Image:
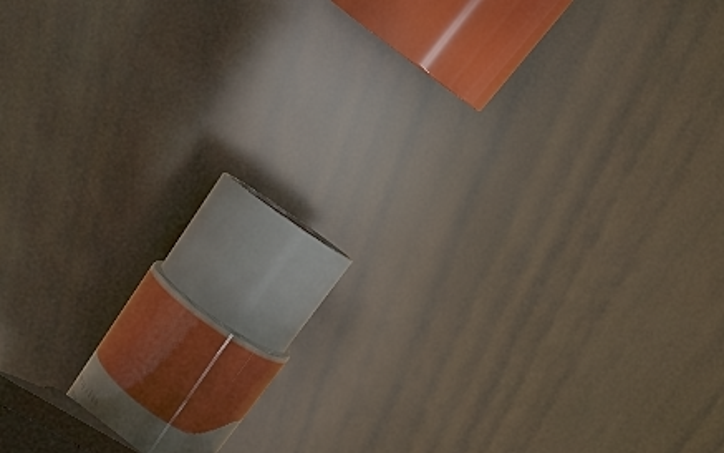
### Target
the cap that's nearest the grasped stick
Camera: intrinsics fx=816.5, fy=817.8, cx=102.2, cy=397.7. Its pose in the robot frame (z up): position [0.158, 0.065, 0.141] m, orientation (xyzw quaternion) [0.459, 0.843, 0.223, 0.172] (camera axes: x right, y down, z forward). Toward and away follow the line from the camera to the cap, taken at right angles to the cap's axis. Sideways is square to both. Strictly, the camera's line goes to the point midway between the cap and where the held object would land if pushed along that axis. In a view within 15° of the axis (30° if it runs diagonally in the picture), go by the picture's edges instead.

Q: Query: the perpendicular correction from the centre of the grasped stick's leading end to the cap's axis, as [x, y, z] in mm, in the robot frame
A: [0.0, -0.9, -2.4]

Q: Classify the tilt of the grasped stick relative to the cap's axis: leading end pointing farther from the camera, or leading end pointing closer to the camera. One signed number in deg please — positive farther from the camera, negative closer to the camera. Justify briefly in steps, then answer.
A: Leading end at (288, 215)
30 mm back along its center line: (179, 368)
If it were straight, that would be at (179, 355)
The difference has a component of 12.9 px closer to the camera
At about 2.44 px/mm, that's 12.9 / 2.44 = 5.3 mm
Its back end leans asin(5.3 / 30) = 10° that way, so its leading end points farther from the camera
Answer: 10

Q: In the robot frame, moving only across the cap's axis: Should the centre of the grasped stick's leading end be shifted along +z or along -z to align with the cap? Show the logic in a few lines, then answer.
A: Move right ≈ -1.5 mm, along [0.00, 0.96, 0.29]
Move farther from the camera ≈ 2.0 mm, along [0.00, 0.29, -0.96]
z: -1.5 × 0.29 + 2.0 × -0.96 = -2.4 mm
Answer: -z

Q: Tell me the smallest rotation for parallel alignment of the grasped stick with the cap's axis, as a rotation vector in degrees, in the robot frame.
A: [0, 11, 0]

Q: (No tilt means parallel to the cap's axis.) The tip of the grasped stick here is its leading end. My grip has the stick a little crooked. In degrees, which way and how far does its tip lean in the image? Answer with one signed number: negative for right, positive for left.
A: 3°

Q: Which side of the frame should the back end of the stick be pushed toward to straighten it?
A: Left
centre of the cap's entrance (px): (402, 53)
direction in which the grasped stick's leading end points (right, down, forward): [0.53, -0.78, -0.33]
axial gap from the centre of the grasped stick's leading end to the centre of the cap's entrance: 26.8 mm
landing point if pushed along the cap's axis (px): (410, 60)
